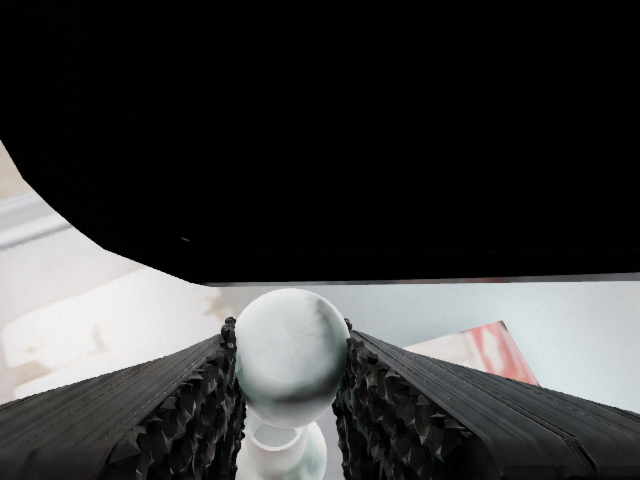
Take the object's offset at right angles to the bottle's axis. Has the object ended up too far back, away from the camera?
Yes
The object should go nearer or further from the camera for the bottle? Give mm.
Nearer, 1.8 mm.
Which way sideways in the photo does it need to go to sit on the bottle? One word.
left
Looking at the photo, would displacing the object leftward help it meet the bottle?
Yes
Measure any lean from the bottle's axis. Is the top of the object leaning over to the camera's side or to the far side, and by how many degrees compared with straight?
To the camera's side, 6 degrees.
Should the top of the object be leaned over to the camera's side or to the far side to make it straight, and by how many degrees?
To the far side, 6 degrees.
